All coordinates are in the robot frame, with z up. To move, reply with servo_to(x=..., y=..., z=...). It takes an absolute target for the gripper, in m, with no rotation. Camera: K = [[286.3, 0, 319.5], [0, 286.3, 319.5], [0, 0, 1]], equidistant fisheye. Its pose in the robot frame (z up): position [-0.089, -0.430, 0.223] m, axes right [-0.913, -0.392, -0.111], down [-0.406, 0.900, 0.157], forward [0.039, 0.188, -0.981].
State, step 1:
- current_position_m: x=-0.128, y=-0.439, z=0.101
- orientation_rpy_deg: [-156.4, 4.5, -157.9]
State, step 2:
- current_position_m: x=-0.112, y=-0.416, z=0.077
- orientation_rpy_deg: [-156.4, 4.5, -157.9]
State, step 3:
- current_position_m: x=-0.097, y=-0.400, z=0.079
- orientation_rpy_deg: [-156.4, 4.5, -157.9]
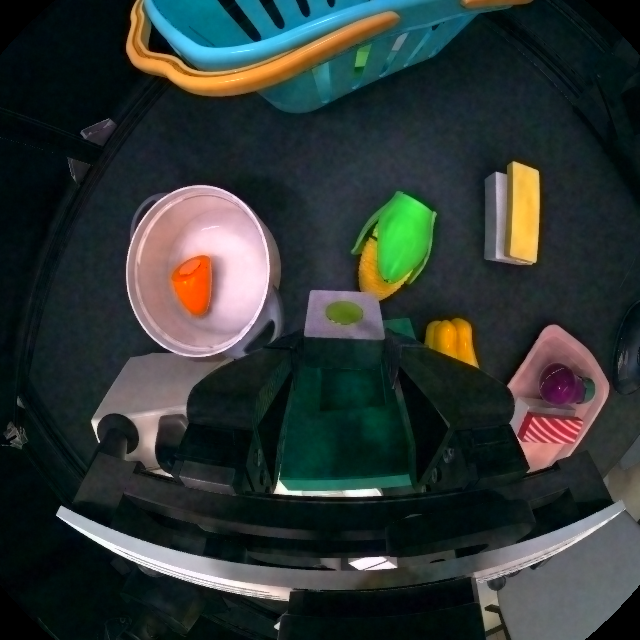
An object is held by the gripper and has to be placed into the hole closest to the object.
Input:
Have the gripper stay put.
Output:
servo_to(x=-0.097, y=-0.400, z=0.079)
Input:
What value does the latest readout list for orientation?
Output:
[-156.4, 4.5, -157.9]
